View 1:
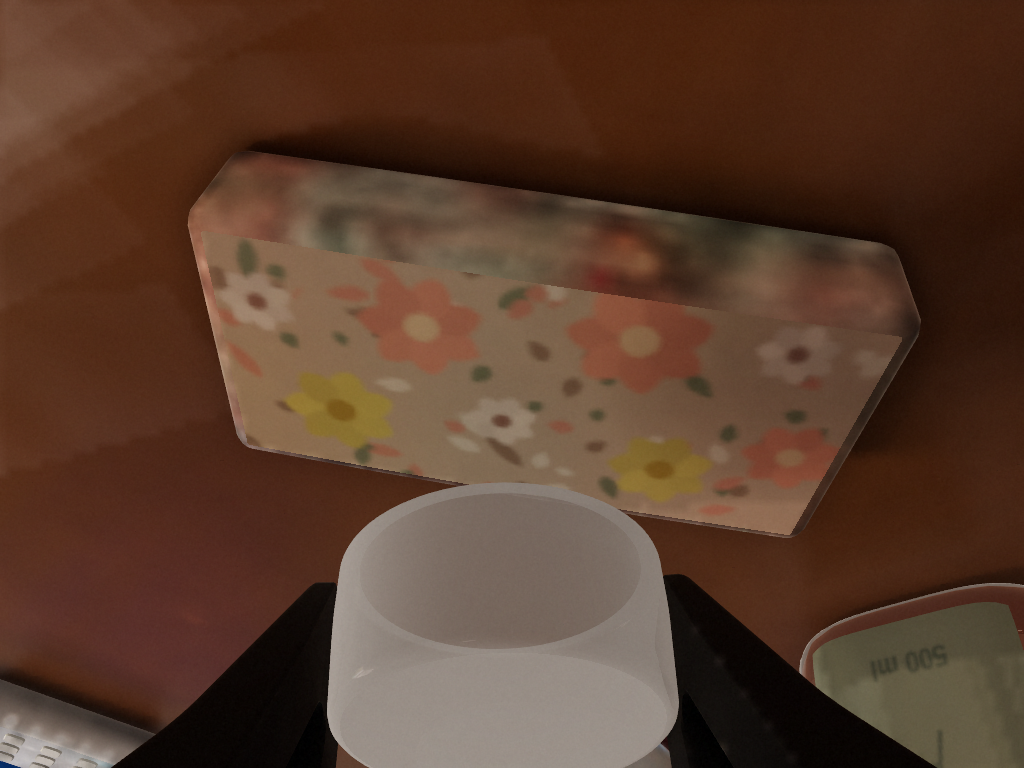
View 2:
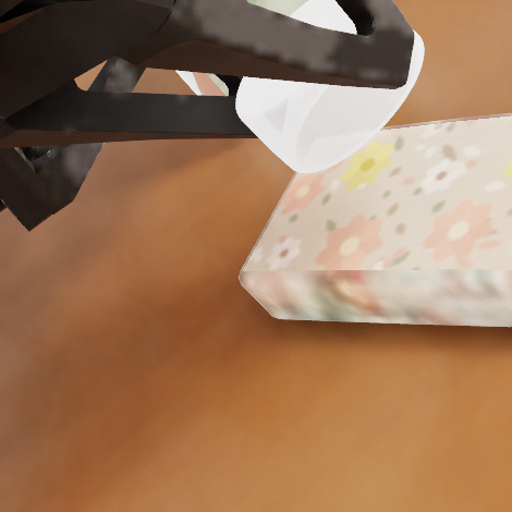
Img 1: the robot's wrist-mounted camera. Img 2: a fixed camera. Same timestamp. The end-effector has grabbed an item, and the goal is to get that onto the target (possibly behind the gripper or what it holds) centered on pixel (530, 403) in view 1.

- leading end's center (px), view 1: x=500, y=580
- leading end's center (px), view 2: x=354, y=103
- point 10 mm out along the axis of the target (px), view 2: x=397, y=168
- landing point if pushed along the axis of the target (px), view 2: x=422, y=186
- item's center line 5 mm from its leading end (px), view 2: x=340, y=90
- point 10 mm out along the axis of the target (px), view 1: x=523, y=449
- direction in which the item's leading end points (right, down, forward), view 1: [-0.03, -0.70, 0.72]
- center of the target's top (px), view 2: x=418, y=193
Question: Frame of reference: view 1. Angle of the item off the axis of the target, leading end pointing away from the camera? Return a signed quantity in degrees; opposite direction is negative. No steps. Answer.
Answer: 1.3
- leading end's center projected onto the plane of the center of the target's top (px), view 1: x=528, y=413
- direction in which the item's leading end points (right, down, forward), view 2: [0.74, 0.57, 0.36]
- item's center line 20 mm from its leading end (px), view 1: x=504, y=724
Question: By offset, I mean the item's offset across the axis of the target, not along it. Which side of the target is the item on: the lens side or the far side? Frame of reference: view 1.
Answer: the far side
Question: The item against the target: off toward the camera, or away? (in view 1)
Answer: away
